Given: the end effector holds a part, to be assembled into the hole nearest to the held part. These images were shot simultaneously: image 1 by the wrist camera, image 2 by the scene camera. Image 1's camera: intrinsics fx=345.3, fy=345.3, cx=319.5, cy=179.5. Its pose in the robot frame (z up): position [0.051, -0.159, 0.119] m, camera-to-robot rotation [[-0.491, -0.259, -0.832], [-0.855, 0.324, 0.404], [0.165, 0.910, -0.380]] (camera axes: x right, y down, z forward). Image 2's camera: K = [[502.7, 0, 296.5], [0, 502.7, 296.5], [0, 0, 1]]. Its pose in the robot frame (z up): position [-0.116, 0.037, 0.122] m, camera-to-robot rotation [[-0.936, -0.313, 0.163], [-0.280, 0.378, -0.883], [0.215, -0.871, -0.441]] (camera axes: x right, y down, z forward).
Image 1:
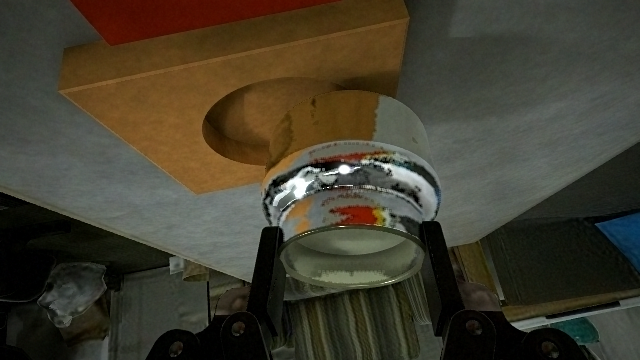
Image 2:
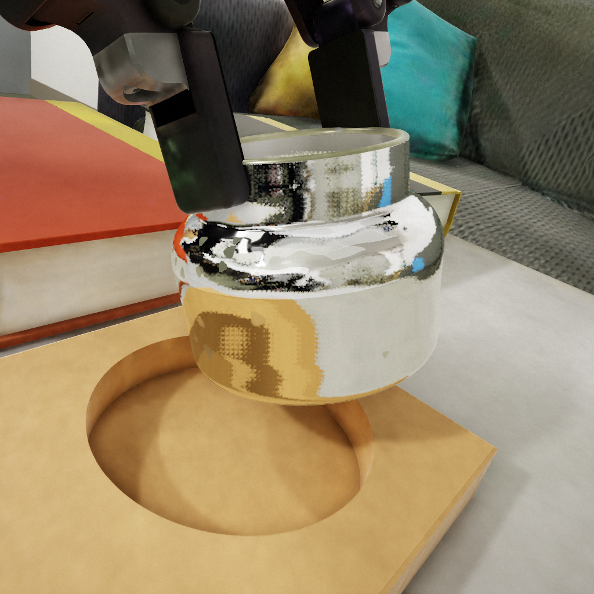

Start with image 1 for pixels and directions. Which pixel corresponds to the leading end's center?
[347, 147]

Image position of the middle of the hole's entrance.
[285, 130]

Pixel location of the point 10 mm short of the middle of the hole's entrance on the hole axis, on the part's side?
[288, 146]

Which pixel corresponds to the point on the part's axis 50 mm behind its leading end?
[350, 235]

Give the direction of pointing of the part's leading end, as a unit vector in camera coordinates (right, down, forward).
[0.02, -0.80, 0.60]

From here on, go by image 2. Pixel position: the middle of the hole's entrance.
[237, 411]

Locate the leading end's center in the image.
[314, 338]

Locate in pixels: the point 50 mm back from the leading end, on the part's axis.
[301, 186]

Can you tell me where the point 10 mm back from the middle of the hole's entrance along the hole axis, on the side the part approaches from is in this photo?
[243, 384]

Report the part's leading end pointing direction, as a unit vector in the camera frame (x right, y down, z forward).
[0.09, 0.91, 0.40]

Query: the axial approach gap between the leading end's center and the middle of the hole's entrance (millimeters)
16.8 mm

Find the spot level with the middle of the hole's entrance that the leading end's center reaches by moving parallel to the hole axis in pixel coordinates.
[303, 379]

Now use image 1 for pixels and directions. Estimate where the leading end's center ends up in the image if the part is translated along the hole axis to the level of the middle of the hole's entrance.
[341, 120]

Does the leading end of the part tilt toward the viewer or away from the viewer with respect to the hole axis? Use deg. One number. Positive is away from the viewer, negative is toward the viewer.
15.1

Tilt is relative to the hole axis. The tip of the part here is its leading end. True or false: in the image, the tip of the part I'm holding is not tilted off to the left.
True

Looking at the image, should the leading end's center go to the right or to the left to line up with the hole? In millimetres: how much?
left, 29.9 mm

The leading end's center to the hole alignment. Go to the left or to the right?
left

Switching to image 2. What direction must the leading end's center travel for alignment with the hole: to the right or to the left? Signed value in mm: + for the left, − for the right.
17.9

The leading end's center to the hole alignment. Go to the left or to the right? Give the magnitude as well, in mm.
left, 17.9 mm
